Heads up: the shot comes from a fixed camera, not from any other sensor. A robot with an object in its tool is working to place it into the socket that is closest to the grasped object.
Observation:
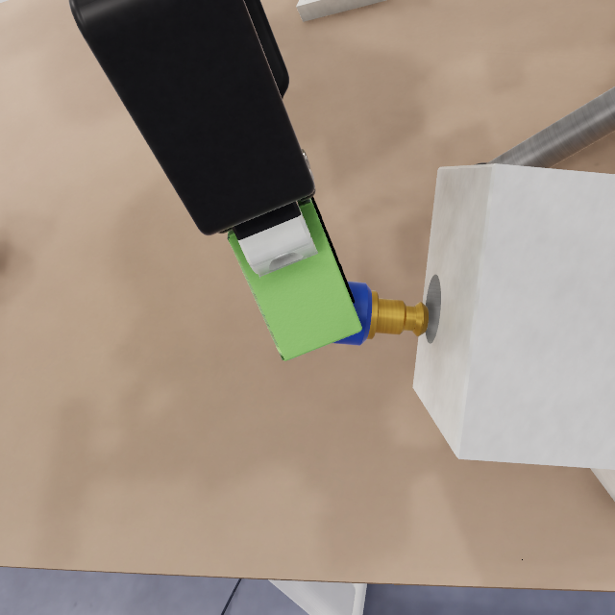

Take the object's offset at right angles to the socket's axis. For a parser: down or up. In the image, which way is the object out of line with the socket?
down

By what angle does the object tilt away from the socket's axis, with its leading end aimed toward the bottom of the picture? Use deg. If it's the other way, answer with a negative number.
0.7
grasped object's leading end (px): (425, 319)
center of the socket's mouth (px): (432, 309)
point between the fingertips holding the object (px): (316, 322)
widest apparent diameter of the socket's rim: 70 px
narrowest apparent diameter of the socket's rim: 15 px
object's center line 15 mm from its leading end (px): (374, 315)
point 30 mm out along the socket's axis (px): (328, 300)
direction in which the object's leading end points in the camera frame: [0.99, 0.09, 0.08]
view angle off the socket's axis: 77.4°
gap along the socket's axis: 1.5 mm
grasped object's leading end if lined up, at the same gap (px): (427, 308)
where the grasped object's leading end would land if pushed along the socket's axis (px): (430, 320)
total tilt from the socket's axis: 1.6°
